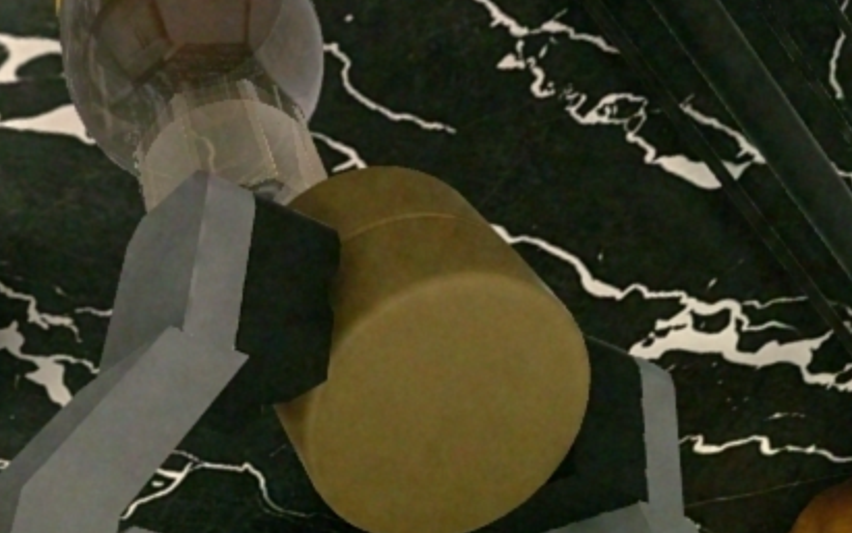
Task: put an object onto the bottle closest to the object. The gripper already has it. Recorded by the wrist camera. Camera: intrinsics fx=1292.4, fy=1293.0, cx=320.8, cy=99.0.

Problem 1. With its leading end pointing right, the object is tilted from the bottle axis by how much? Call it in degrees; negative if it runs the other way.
-7

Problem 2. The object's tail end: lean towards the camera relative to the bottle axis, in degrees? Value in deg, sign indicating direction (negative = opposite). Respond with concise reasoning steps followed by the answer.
If it were straight, the object would be seen about 39° from end-on
It's seen about 33° from end-on
Its tail end leans 39 - 33 = 6° closer to the camera, so its leading end points farther from the camera
Answer: 6

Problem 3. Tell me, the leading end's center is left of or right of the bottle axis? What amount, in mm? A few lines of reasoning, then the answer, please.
Leading end at [365, 286], bottle at [250, 252]
Gap along the axis ≈ 13.7 mm
Pushed straight on, it lands at [338, 220]
Its miss has a component of 93.8 px right
Scale that way ≈ 8.34 px/mm
Offset = 93.8 / 8.34 = 11.2 mm
Answer: 11.2 mm right
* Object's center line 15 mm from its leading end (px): [412, 354]
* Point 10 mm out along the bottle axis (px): [264, 302]
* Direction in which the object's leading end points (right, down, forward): [-0.28, -0.33, 0.90]
